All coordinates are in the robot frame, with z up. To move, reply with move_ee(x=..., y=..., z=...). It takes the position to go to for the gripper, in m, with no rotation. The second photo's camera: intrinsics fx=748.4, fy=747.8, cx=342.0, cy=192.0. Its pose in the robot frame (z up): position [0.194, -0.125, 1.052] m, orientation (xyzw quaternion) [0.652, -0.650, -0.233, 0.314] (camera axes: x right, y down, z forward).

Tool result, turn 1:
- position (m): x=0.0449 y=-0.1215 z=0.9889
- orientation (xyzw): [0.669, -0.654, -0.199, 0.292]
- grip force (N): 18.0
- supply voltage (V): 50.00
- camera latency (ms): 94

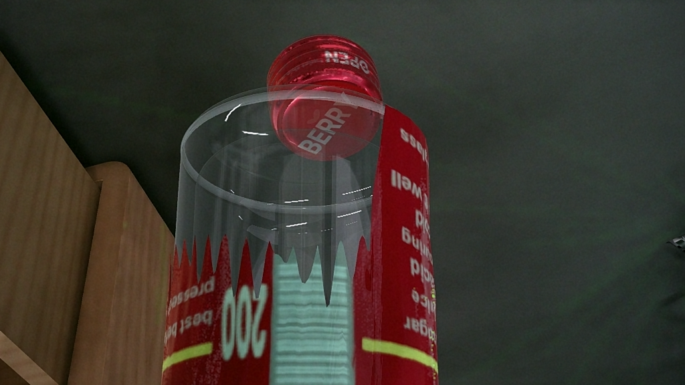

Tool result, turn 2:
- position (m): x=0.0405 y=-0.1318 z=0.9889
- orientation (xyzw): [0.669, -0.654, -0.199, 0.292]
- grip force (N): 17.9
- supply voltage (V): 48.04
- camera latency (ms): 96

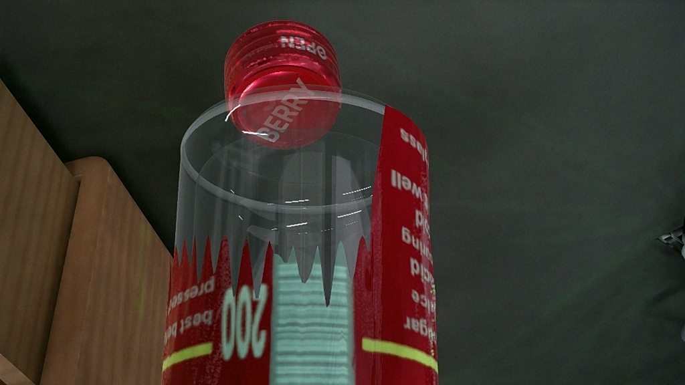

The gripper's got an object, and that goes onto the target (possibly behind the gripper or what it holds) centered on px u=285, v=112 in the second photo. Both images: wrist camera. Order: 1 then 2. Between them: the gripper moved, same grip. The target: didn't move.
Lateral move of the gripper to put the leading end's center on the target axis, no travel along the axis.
move_ee(x=0.0402, y=-0.1281, z=0.9889)

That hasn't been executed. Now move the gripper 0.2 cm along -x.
move_ee(x=0.0385, y=-0.1318, z=0.9889)
